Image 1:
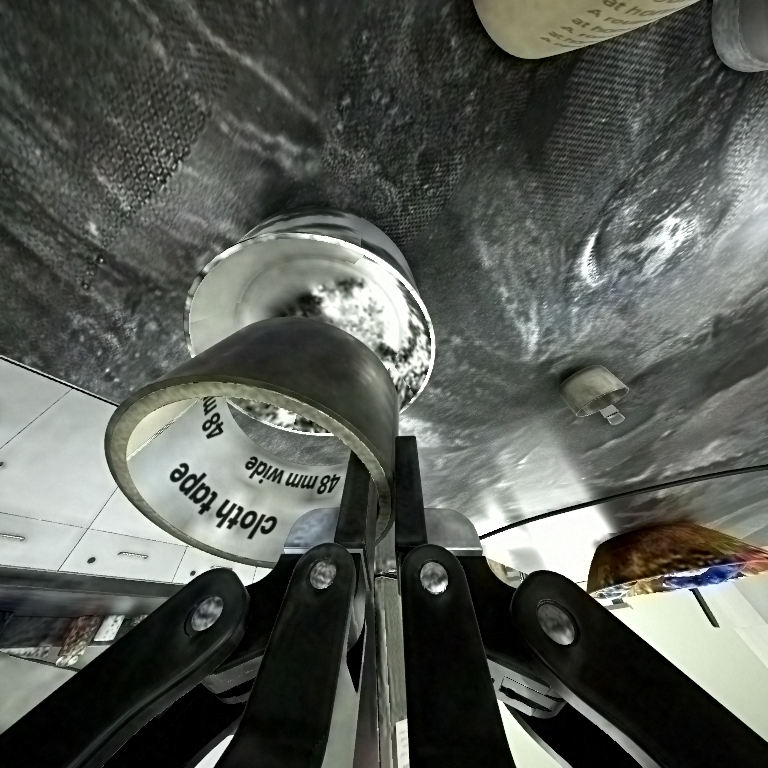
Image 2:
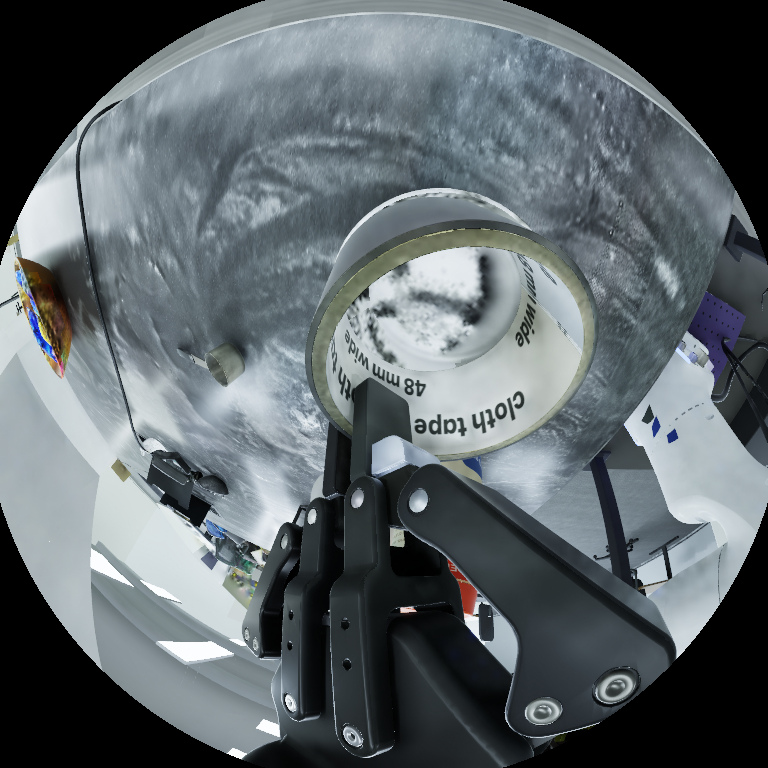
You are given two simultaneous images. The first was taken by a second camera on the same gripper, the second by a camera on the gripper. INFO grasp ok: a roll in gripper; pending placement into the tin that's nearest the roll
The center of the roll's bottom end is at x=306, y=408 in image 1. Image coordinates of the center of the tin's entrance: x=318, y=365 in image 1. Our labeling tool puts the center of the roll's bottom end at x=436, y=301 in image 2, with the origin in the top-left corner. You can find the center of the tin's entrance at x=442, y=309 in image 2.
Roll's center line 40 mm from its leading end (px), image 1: x=270, y=476
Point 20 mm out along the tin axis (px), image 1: x=313, y=392
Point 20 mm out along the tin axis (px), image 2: x=441, y=326
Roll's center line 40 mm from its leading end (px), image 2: x=458, y=361
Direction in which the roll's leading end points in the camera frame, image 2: [-0.01, -0.68, 0.73]
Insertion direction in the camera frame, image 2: [0.22, -0.60, 0.77]
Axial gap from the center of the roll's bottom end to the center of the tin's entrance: 19.5 mm
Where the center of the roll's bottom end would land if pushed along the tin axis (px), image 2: x=438, y=287
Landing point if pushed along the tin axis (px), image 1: x=312, y=381
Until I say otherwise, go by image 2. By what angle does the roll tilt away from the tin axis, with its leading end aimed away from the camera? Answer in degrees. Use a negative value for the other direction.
-5
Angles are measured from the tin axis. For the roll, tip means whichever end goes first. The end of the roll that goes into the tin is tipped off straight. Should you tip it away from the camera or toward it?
away
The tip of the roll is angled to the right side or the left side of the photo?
It is angled to the left side.
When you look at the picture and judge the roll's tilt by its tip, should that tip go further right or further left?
The tip should go further right.
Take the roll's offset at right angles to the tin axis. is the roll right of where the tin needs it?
no
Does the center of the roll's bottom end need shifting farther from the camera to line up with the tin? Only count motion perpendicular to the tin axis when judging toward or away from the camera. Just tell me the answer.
Yes
